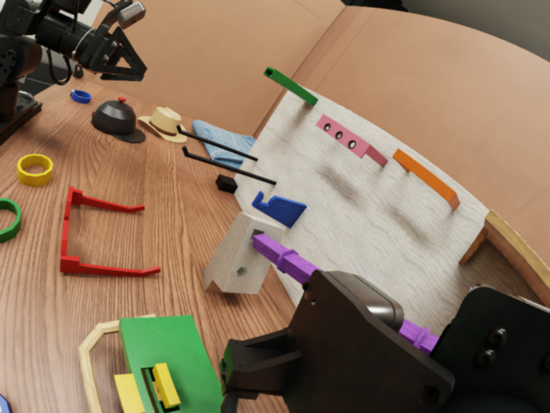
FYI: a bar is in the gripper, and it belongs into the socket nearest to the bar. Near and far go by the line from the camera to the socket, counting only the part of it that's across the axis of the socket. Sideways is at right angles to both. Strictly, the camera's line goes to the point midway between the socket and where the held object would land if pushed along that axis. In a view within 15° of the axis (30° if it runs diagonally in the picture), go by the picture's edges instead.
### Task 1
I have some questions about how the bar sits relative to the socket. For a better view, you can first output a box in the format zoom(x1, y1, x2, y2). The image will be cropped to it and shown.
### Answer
zoom(210, 200, 310, 300)
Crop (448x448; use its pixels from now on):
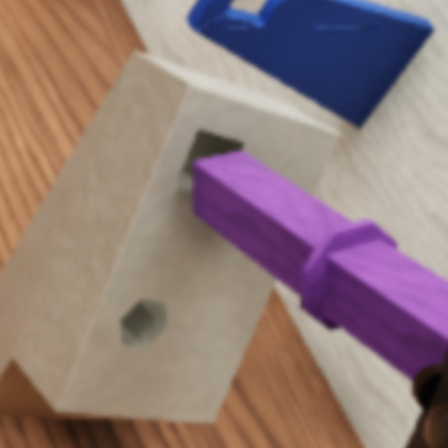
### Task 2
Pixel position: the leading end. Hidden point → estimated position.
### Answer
(217, 182)
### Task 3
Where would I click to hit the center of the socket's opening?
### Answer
(210, 164)
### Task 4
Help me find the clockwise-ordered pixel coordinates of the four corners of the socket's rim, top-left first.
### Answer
(198, 129), (244, 142), (221, 198), (174, 186)
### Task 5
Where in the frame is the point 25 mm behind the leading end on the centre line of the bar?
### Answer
(272, 220)
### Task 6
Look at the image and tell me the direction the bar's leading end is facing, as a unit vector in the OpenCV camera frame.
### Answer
[-0.55, -0.24, 0.80]
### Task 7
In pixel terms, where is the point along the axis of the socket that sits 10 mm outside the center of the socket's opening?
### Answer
(232, 179)
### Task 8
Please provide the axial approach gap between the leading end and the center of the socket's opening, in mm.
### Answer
3.3
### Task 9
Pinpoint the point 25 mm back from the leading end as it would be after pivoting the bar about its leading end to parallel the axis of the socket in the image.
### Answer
(277, 223)
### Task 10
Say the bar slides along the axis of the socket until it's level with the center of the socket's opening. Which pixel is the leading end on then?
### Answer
(210, 176)
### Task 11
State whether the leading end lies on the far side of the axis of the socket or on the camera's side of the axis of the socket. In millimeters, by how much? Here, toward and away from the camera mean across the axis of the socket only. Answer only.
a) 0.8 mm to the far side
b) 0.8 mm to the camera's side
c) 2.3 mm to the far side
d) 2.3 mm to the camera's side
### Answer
c
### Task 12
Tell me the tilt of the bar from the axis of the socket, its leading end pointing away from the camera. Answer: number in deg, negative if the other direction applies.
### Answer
4
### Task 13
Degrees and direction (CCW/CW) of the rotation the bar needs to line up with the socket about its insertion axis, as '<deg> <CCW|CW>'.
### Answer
26 CW
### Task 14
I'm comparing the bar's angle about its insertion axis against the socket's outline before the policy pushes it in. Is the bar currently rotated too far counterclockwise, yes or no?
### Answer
Yes.
